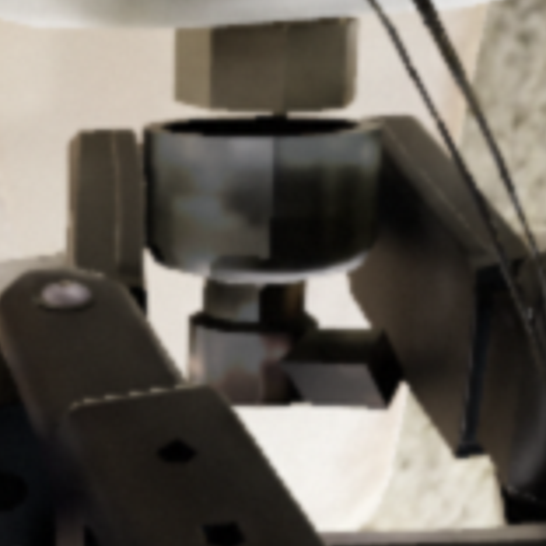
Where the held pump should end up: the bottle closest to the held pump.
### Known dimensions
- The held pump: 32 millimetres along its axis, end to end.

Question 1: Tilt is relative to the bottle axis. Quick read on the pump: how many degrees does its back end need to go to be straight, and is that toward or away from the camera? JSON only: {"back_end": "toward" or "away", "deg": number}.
{"back_end": "away", "deg": 2}
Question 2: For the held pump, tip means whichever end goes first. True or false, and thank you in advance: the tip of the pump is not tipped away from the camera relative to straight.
False
